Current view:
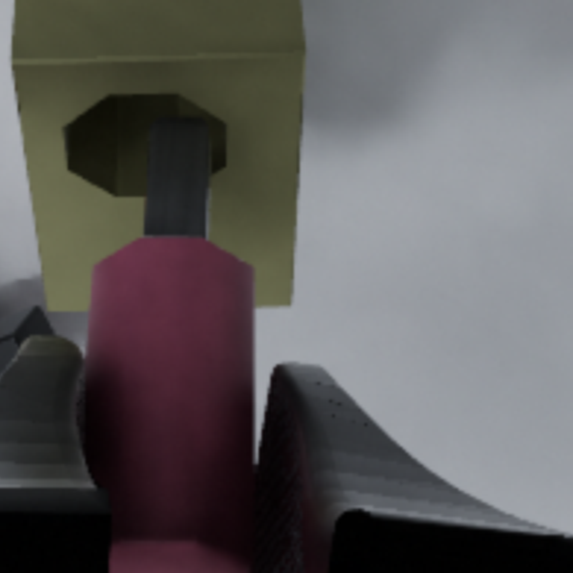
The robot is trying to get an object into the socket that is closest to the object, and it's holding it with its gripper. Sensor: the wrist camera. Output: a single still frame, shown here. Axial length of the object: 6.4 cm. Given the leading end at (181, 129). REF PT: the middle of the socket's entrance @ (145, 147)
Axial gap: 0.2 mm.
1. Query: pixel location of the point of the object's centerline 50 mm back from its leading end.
(167, 466)
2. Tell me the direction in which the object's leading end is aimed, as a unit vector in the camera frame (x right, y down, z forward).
[0.07, -0.75, 0.66]
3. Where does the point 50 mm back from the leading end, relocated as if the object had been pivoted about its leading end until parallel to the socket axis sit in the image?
(190, 463)
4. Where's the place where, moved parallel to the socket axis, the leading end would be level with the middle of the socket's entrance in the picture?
(180, 127)
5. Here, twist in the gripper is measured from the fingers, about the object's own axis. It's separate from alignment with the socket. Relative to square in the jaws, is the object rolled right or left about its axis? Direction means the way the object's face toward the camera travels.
left
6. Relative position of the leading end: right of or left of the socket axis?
right
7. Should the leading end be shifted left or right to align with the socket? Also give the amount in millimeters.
left, 4.9 mm
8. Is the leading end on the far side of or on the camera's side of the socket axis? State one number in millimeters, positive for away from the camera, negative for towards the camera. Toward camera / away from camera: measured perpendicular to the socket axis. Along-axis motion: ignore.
-4.1
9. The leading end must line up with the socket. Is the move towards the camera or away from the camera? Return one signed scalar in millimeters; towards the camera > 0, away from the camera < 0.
-4.1
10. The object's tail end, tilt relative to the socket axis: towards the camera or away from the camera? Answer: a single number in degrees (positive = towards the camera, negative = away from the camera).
-0.9
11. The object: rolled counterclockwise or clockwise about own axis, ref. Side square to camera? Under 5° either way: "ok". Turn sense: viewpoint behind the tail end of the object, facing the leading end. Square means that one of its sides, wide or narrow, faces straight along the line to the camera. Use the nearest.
ok
